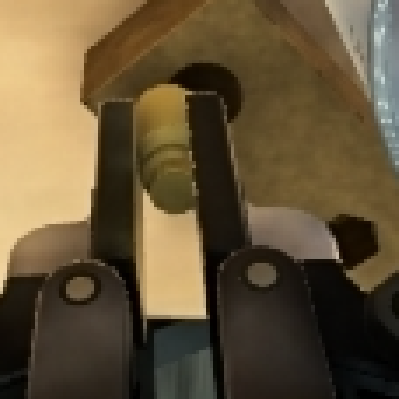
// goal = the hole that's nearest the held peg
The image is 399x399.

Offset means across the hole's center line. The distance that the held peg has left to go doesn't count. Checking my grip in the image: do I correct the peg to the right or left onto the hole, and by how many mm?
Right, 7.2 mm
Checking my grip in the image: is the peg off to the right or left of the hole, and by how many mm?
Left, 7.2 mm
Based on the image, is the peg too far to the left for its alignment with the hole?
Yes
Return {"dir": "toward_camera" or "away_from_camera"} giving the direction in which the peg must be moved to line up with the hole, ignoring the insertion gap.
{"dir": "away_from_camera"}
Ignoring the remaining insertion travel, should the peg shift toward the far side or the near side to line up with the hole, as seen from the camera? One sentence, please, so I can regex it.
It should shift toward the far side.
